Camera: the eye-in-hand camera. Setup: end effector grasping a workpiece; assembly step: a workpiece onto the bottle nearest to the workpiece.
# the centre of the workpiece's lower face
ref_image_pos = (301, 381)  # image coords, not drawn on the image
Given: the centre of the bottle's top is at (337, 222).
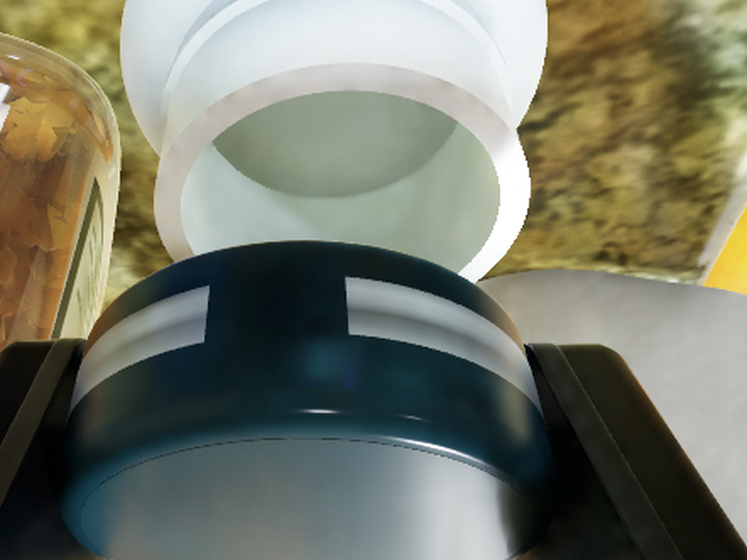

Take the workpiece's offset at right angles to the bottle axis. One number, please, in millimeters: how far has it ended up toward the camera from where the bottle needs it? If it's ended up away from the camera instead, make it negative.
-5.2 mm

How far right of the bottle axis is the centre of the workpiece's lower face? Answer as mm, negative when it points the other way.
-4.0

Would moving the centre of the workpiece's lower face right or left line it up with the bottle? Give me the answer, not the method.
Right

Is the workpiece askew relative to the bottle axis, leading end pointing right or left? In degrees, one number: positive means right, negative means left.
0

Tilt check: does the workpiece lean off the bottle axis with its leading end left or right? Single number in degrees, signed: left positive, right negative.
0

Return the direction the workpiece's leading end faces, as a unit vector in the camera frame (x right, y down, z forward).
[0.02, -0.76, 0.65]

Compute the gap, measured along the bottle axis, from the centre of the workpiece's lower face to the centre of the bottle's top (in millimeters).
14.8 mm

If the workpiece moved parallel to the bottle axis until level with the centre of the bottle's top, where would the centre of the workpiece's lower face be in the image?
(299, 257)

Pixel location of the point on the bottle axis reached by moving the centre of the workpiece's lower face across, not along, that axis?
(345, 348)
